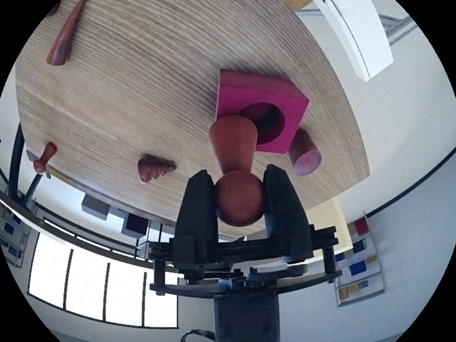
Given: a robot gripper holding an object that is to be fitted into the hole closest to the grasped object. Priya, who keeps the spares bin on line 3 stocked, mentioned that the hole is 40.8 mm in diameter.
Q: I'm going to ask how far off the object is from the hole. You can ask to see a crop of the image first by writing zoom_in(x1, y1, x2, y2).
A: zoom_in(110, 50, 320, 260)
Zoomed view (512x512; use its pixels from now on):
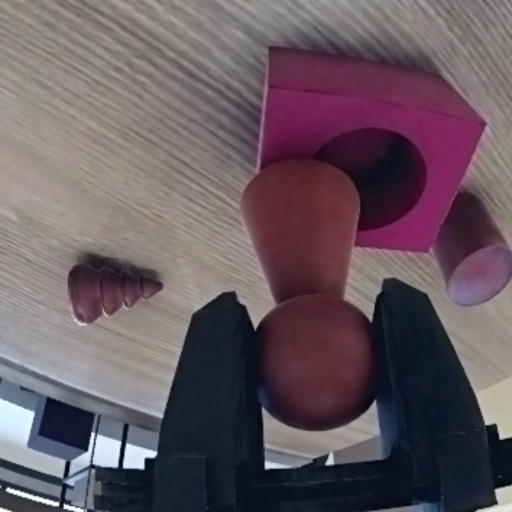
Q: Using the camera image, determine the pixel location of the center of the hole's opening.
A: (366, 183)
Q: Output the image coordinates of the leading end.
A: (299, 207)
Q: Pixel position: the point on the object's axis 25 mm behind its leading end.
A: (305, 263)
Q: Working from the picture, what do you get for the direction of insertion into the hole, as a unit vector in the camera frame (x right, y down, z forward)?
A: [-0.03, -0.77, 0.64]
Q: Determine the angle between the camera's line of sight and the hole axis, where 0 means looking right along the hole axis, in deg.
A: 36
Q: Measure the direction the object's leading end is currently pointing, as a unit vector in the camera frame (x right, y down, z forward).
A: [-0.04, -0.78, 0.63]
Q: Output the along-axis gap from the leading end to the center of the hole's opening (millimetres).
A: 2.5
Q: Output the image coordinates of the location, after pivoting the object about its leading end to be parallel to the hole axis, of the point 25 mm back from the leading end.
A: (304, 262)
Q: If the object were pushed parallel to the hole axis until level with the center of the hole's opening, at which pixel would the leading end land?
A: (299, 203)
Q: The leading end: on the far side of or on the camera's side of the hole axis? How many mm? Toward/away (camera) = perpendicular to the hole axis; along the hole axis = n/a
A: 2.7 mm to the far side
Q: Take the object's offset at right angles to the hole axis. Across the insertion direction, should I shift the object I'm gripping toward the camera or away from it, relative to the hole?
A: I should shift it toward the camera.
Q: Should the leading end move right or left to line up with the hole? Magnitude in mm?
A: 22.7 mm right
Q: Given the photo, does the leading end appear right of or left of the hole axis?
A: left
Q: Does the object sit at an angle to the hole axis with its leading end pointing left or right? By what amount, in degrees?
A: 0°
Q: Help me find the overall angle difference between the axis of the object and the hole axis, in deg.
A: 1
